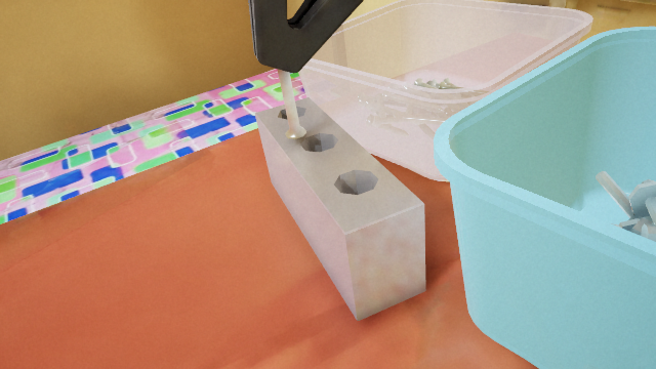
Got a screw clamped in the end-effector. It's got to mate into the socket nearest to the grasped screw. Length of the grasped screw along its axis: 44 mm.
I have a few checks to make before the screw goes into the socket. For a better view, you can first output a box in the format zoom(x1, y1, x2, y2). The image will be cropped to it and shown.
zoom(230, 40, 350, 160)
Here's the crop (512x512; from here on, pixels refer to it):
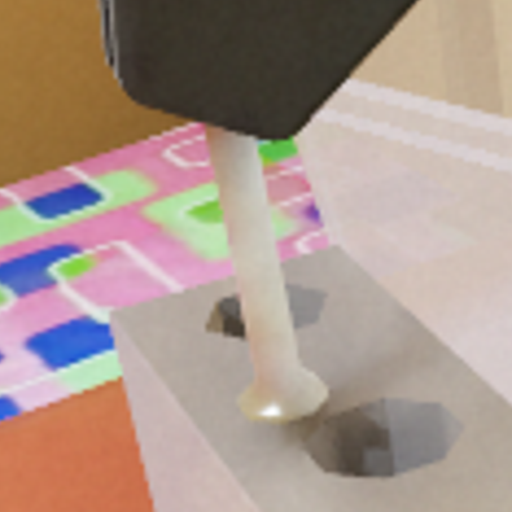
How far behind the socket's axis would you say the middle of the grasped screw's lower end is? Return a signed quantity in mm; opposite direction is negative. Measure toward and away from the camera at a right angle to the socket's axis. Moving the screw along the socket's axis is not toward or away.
4.4
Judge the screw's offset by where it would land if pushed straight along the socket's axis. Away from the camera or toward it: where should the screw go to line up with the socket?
Toward it
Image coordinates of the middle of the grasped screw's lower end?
(285, 409)
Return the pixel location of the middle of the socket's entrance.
(384, 437)
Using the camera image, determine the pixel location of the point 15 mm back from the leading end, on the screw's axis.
(254, 253)
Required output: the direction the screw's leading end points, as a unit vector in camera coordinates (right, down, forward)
[0.14, 0.82, 0.56]
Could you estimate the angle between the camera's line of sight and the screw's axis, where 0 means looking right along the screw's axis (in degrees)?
63
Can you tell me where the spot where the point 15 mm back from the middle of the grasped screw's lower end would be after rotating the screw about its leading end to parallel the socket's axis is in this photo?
(255, 253)
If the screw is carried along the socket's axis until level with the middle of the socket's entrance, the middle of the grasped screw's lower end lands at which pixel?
(289, 429)
